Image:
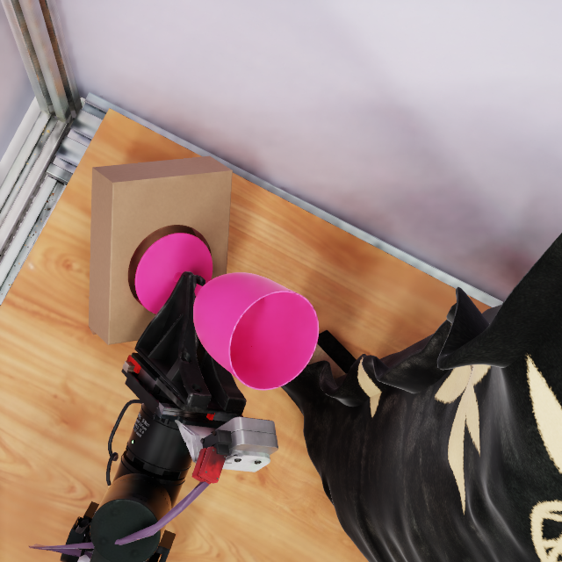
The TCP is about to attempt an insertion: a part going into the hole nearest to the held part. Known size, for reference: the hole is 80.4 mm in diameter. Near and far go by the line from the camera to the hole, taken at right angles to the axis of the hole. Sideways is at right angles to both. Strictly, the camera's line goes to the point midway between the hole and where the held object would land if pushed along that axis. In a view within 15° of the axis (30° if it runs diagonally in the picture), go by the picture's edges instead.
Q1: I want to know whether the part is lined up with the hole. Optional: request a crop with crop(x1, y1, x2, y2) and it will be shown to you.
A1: crop(90, 200, 310, 420)
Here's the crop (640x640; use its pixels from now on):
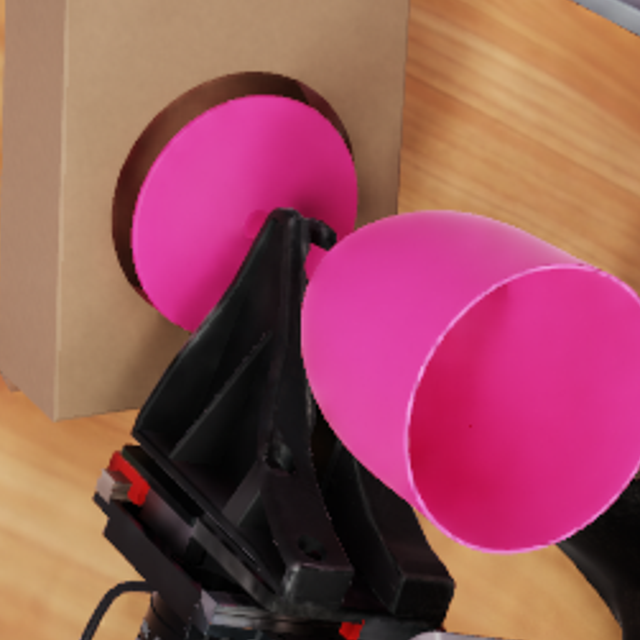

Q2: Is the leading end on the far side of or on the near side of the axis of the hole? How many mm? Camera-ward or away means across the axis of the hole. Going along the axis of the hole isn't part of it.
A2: far side, 3.3 mm

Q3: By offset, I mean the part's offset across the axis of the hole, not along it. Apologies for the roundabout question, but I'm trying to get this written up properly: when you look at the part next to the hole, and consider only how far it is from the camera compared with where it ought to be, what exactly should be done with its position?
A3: Move it closer to the camera

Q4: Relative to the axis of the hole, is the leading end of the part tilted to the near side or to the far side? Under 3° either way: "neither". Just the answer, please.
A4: neither

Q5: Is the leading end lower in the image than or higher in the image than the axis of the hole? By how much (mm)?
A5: lower, 2.1 mm

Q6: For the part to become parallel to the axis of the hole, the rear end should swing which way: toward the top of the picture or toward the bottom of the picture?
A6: down

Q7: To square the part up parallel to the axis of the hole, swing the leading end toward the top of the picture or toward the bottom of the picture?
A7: up

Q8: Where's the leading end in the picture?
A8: (244, 216)

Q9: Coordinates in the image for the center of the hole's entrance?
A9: (235, 199)

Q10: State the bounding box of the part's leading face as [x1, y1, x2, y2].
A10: [130, 93, 354, 336]

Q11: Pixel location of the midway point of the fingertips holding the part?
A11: (315, 230)

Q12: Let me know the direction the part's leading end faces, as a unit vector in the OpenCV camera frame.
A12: [-0.53, -0.31, 0.79]

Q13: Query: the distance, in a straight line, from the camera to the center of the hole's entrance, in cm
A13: 133.4 cm

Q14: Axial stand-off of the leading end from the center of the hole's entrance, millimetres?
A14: 4.5 mm

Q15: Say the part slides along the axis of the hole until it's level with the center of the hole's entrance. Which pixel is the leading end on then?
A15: (237, 211)
